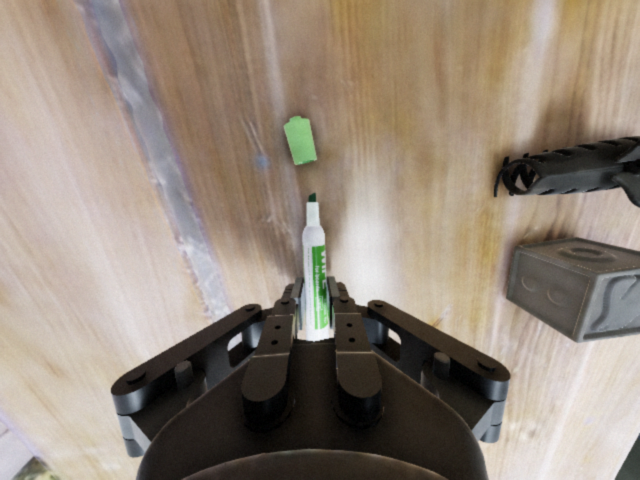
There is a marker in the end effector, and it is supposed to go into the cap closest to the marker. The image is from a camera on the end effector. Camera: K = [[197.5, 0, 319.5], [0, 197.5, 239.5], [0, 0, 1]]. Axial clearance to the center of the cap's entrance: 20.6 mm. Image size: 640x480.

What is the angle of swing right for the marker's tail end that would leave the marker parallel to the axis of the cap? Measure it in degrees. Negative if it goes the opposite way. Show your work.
Leading end at (313, 192)
50 mm back along its center line: (315, 261)
If it were straight, that would be at (329, 257)
The difference has a component of 14.1 px left
At about 1.33 px/mm, that's 14.1 / 1.33 = 10.6 mm
Its tail end leans asin(10.6 / 50) = 12° that way, so its leading end points right
So: 12
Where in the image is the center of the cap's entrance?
(305, 161)
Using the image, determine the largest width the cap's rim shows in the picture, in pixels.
20 px
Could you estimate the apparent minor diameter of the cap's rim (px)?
2 px
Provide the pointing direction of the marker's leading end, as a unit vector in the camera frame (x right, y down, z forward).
[-0.03, -0.98, -0.20]
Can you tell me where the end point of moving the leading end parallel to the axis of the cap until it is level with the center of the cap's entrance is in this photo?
(305, 161)
